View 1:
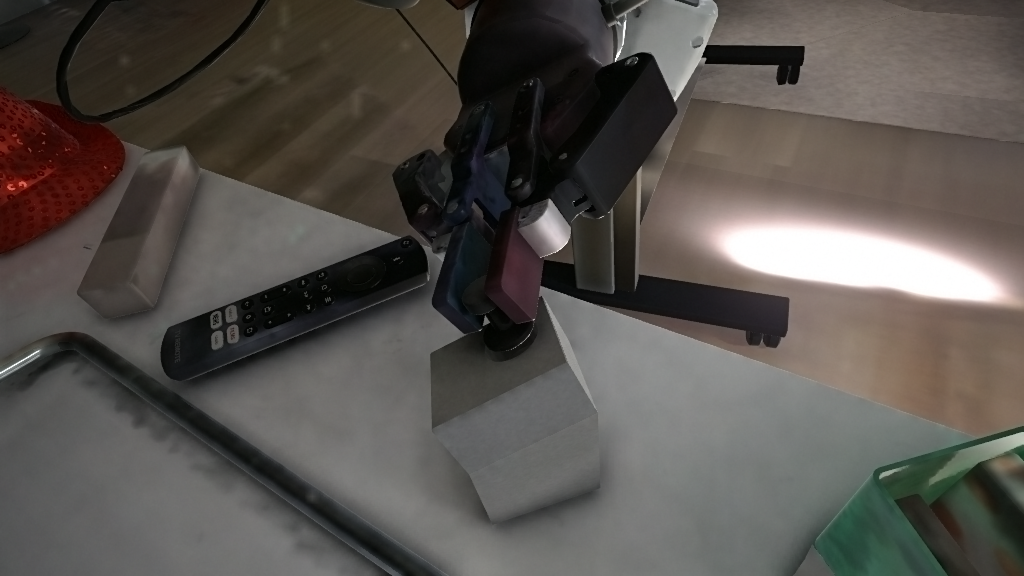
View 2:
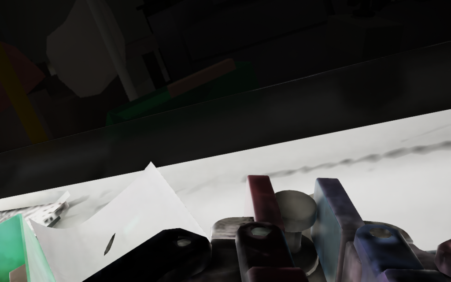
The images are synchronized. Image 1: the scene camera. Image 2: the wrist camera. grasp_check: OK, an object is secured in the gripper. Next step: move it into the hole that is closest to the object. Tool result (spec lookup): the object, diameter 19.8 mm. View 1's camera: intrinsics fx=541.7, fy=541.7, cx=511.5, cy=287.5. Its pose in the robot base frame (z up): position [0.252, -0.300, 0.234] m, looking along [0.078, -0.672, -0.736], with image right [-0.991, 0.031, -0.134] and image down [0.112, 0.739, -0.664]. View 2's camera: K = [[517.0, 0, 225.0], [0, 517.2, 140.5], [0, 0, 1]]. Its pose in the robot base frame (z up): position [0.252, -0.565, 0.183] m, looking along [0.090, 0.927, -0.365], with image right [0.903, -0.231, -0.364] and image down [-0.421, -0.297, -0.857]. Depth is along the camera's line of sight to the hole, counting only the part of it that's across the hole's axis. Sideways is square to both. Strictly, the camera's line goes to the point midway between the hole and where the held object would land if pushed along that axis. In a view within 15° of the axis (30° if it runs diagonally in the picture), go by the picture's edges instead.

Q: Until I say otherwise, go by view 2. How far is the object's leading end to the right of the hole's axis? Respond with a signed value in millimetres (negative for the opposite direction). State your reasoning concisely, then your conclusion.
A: Leading end at (287, 256), hole at (286, 256)
Gap along the axis ≈ 1.7 mm
Pushed straight in, it lands at (286, 259)
Its miss has a component of 0.7 px to the right
Scale that way ≈ 2.97 px/mm
Offset = 0.7 / 2.97 = 0.2 mm
Answer: 0.2
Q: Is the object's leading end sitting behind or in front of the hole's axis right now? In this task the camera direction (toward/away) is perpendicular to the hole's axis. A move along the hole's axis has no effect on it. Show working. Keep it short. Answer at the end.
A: View 2: leading end at (287, 256), hole at (286, 256)
View 1: leading end at (510, 332), hole at (511, 339)
Let g be the gap along the axis, d the offset away from view 2's camera, and s the offset to the right in view 2
s ≈ 0.2 mm
In view 2 it looks 0.0 mm out along the axis: 0.73 g + 0.68 d = 0.0
In view 1 it looks 2.1 mm out along the axis: 0.82 g - 0.38 d + 0.42 s = 2.1
Solving: g = 1.6 mm, d = -1.8 mm
Answer: in front
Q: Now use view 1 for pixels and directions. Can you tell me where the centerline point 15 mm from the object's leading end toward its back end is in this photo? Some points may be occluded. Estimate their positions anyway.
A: (490, 303)
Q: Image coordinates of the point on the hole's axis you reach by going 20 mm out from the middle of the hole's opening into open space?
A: (484, 299)
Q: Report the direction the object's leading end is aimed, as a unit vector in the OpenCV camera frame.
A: [0.46, 0.73, 0.51]
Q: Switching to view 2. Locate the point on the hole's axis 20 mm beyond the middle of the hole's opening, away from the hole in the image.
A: (290, 210)
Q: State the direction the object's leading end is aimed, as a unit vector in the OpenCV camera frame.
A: [-0.01, 0.86, 0.50]
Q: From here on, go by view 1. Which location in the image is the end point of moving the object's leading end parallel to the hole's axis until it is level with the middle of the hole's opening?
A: (512, 335)
